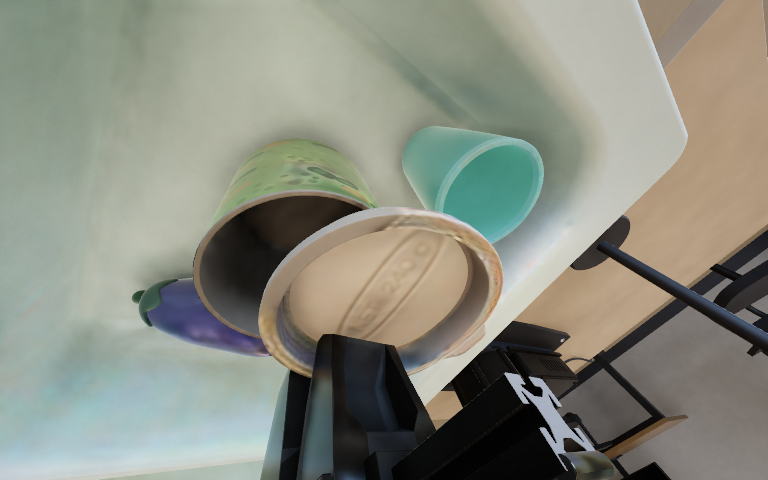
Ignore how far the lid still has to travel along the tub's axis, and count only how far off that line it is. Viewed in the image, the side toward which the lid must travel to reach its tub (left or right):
Left
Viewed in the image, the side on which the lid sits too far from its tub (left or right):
Right
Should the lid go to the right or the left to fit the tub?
It should go to the left.
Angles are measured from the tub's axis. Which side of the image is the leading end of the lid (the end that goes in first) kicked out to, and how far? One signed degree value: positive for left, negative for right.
-5°
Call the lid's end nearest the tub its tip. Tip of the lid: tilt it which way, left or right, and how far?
5° to the left
